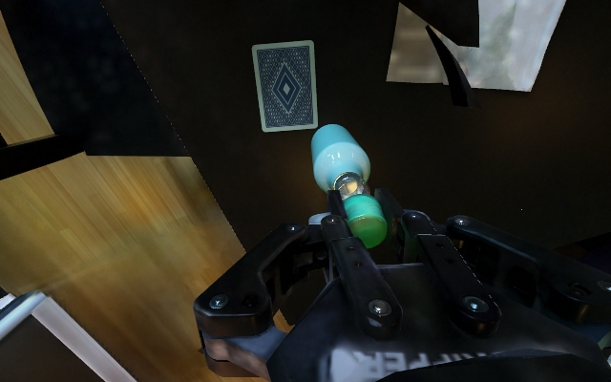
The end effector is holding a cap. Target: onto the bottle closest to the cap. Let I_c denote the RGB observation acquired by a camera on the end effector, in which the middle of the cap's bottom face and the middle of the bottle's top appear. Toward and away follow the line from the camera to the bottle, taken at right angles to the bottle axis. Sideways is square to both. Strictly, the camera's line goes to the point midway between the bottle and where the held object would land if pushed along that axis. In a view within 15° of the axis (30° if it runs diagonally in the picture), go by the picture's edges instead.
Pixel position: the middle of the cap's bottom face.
[358, 211]
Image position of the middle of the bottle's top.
[356, 205]
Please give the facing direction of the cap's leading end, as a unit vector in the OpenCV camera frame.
[-0.02, -0.51, 0.86]
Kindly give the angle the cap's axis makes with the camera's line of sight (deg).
37
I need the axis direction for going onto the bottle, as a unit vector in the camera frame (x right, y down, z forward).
[-0.01, -0.39, 0.92]
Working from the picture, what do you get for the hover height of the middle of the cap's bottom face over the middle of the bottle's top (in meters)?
0.0041
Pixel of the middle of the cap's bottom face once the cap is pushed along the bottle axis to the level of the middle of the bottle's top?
[357, 208]
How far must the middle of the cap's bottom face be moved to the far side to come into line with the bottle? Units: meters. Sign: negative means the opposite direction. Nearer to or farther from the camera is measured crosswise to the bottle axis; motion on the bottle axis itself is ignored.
-0.0018
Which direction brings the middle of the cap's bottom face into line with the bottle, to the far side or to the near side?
near side
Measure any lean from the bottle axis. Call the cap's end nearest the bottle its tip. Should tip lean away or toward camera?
away
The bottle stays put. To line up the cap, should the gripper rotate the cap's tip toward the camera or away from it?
Rotate the tip 7° away from the camera.
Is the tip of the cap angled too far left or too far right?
Too far right
